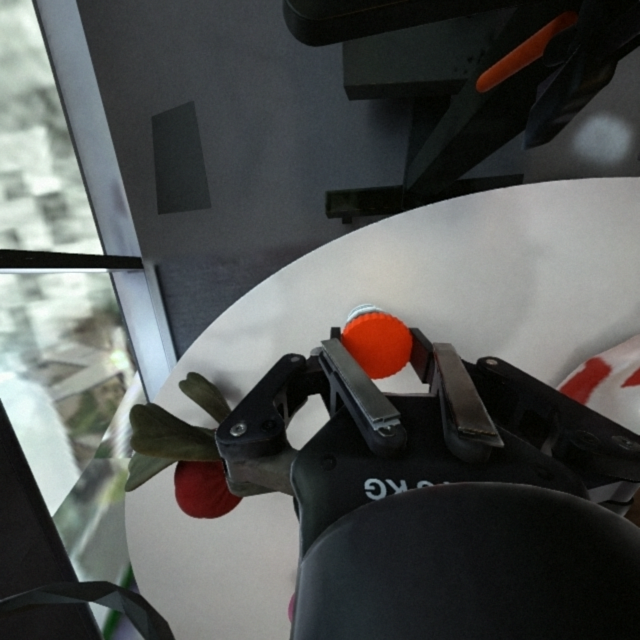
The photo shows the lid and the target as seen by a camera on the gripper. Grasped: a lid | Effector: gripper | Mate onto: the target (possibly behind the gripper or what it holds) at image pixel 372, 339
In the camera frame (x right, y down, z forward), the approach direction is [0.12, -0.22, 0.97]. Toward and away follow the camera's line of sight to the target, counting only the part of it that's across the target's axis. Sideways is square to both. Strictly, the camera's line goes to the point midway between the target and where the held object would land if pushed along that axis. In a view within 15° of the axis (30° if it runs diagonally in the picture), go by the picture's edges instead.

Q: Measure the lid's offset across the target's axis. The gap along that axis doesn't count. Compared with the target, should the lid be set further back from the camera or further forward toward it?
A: Further forward

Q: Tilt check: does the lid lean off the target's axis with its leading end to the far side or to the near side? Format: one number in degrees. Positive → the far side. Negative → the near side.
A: -13

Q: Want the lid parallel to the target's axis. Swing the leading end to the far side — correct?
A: Yes

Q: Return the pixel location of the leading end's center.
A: [374, 345]

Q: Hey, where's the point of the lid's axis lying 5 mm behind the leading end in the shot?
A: [375, 348]

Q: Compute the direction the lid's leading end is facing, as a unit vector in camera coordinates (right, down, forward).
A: [0.05, -0.42, 0.90]

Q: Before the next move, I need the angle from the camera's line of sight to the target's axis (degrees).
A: 18°

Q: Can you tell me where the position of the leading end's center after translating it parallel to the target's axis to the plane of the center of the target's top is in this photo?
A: [373, 342]

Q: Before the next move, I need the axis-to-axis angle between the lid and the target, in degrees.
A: 13°
